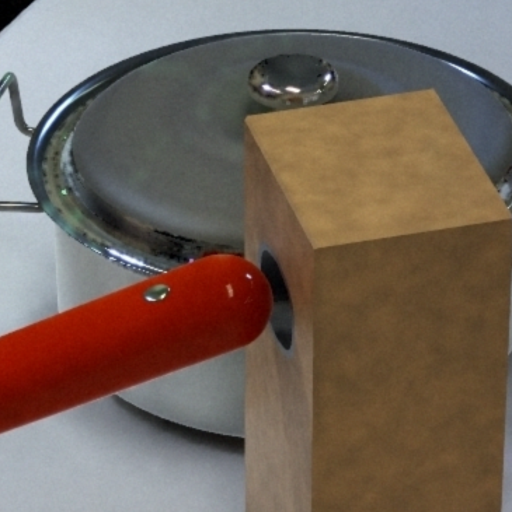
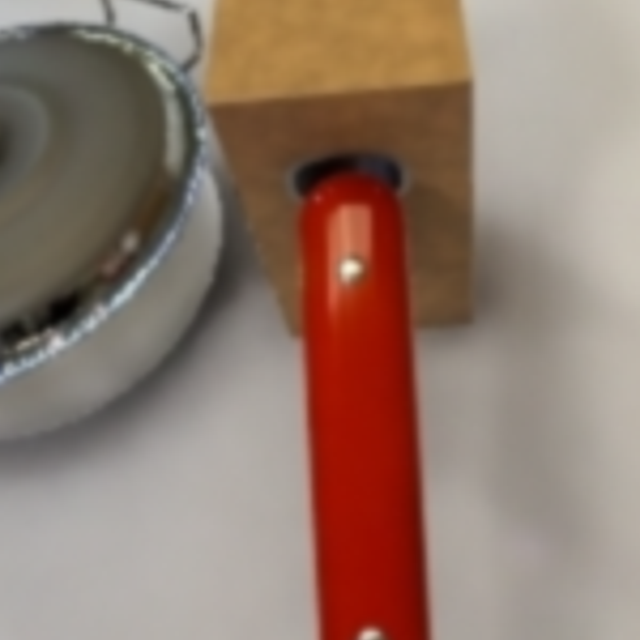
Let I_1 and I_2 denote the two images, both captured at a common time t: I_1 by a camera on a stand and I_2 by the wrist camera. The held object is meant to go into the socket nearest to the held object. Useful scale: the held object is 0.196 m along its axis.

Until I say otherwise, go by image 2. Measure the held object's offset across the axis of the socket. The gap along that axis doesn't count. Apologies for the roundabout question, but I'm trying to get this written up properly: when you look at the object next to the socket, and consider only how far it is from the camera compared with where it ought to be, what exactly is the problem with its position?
It's too close to the camera

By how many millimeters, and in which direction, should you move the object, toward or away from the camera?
3.7 mm away from the camera

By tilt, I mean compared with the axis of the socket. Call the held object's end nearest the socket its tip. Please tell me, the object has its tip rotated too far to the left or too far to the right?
Too far to the left.

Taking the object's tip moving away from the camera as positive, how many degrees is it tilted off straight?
-14°

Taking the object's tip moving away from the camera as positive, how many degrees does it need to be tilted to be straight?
14°

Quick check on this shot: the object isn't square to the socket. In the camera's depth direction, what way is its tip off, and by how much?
Toward the camera, 14°
